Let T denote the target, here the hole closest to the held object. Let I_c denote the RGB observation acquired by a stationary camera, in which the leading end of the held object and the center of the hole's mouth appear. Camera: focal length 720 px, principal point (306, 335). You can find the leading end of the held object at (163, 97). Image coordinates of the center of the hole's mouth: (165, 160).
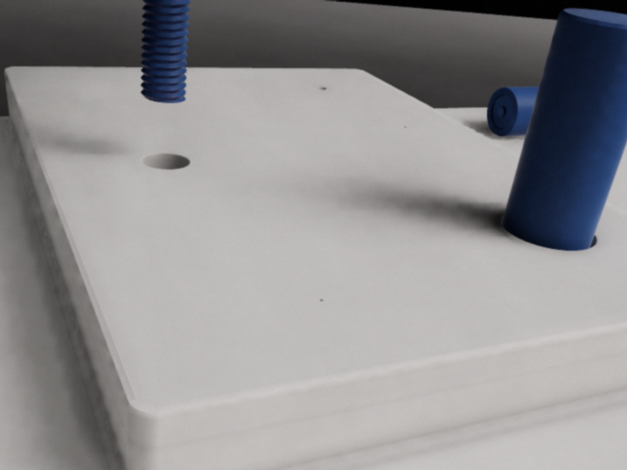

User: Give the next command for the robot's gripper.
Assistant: It's lined up and straight, so push it straight in.

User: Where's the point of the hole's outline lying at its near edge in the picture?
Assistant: (165, 168)

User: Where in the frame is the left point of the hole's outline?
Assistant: (141, 159)

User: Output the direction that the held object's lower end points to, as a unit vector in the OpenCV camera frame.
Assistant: [-0.13, 0.84, 0.52]

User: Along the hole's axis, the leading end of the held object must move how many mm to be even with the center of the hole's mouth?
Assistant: 12.0 mm

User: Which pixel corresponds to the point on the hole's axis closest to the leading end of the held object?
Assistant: (165, 97)

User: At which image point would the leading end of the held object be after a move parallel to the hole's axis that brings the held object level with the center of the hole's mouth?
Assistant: (163, 159)
